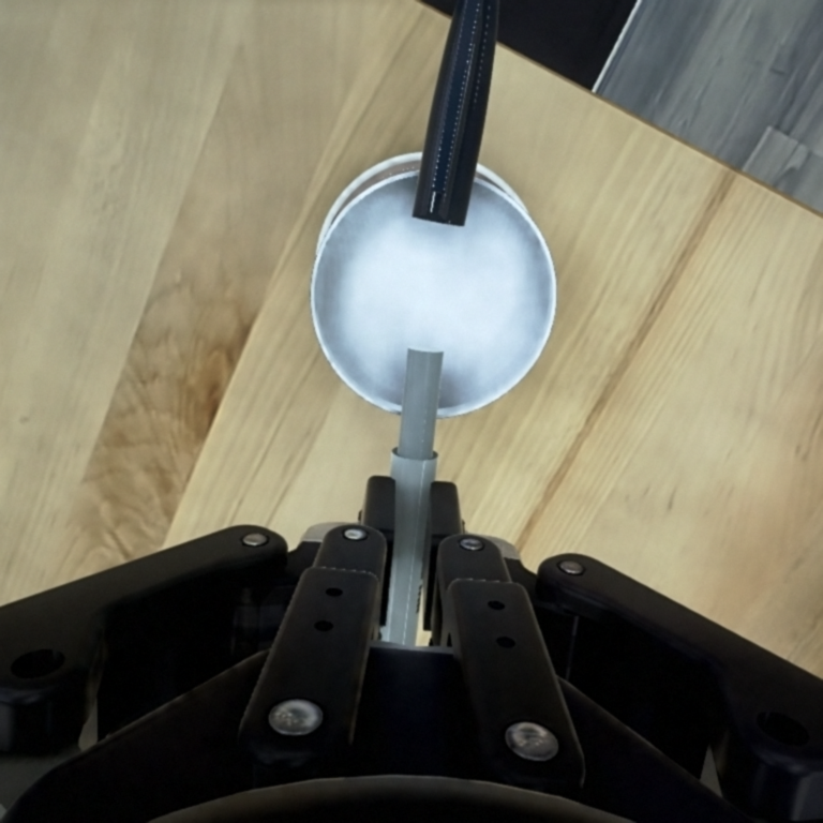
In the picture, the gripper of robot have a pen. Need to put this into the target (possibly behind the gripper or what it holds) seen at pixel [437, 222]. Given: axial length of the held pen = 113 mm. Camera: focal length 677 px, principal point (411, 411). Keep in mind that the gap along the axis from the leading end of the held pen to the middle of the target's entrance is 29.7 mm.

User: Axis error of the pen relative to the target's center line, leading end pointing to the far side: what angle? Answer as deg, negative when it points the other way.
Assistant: +2
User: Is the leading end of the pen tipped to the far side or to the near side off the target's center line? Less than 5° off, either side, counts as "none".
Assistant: none
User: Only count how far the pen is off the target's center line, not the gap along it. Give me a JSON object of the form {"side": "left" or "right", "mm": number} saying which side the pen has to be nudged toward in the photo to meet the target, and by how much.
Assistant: {"side": "left", "mm": 3}
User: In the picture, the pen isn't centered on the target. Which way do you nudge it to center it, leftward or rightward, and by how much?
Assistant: Leftward, 3 mm
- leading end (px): (425, 348)
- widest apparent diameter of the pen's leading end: 37 px
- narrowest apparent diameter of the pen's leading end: 5 px
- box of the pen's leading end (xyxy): [407, 345, 444, 352]
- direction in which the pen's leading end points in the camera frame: [0.10, -0.97, -0.24]
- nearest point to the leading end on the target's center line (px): (414, 348)
